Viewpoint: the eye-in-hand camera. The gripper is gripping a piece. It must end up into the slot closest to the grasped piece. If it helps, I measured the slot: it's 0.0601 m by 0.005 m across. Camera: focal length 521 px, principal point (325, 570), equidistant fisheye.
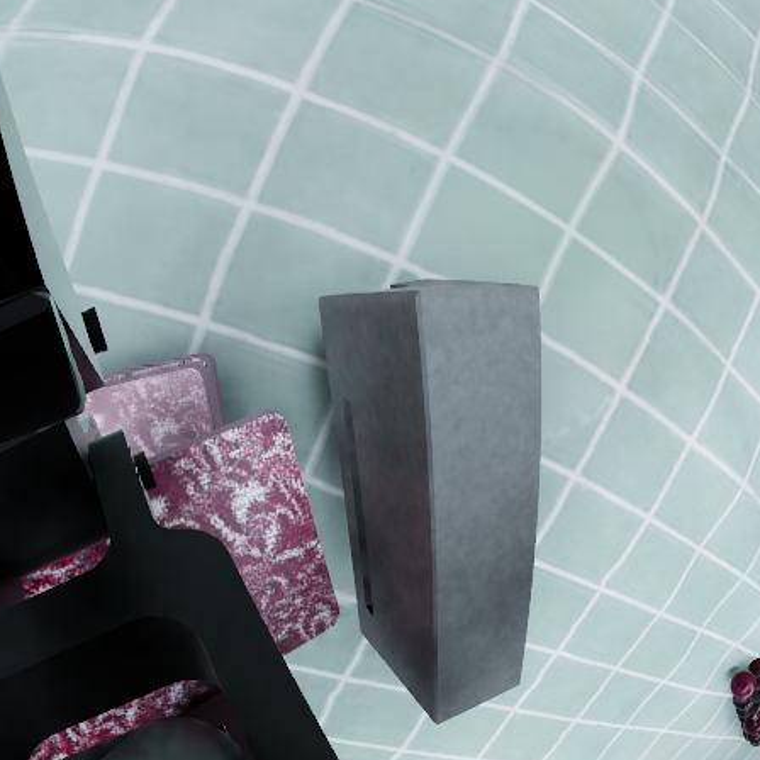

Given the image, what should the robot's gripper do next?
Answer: Tilt the piece's rear end 11° up in the image and 12° away from the camera, pivoting on its leading end. Roll it 4° clockwise, as seen from its rear end. Move the piece 2 mm down in the image and 1 mm away from the camera. Then slide it straight in.
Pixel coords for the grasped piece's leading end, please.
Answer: (313, 520)
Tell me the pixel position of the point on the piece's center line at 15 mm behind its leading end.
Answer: (261, 548)
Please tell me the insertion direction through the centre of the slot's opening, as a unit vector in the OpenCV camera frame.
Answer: [0.92, -0.30, 0.26]
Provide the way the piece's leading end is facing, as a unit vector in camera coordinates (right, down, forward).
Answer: [0.78, -0.46, 0.42]
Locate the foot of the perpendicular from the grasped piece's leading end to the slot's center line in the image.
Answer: (314, 528)
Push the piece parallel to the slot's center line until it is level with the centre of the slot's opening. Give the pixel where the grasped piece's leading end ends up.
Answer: (359, 507)
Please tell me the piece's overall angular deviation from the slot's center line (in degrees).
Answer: 16
